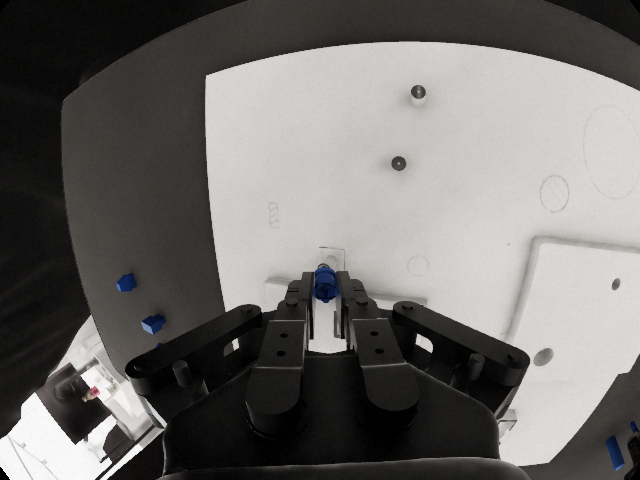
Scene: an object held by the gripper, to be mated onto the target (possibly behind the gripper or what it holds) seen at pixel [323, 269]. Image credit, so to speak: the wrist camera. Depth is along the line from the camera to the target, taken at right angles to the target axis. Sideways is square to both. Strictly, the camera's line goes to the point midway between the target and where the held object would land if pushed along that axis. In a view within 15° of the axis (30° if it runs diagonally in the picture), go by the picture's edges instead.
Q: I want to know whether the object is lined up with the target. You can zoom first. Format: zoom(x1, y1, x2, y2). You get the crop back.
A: zoom(270, 240, 370, 340)
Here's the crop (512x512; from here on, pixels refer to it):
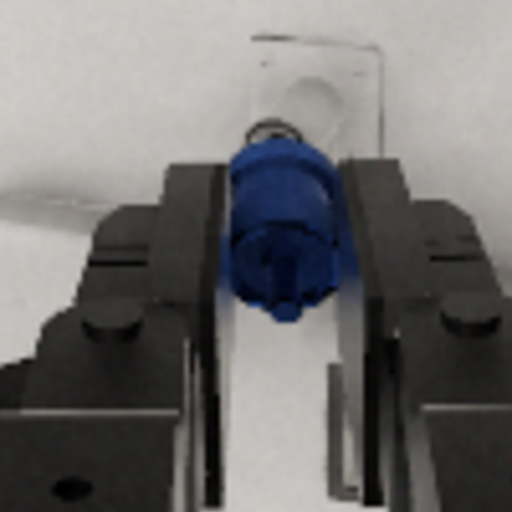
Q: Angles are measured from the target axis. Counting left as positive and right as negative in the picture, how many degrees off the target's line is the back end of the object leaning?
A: -23°
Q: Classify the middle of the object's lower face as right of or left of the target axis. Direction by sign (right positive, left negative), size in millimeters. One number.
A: 3.0
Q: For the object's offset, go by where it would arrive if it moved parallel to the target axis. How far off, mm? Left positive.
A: -3.0 mm
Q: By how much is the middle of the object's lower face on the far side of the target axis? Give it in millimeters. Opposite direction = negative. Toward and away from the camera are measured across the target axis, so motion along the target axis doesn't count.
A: 0.8
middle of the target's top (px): [274, 153]
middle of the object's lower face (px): [279, 187]
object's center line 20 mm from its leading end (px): [283, 298]
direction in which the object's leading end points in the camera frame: [-0.01, -0.48, 0.88]
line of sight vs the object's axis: 36°
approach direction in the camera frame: [0.34, -0.28, 0.90]
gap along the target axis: 4.1 mm
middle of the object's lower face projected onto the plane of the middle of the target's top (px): [290, 173]
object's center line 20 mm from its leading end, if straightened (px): [218, 263]
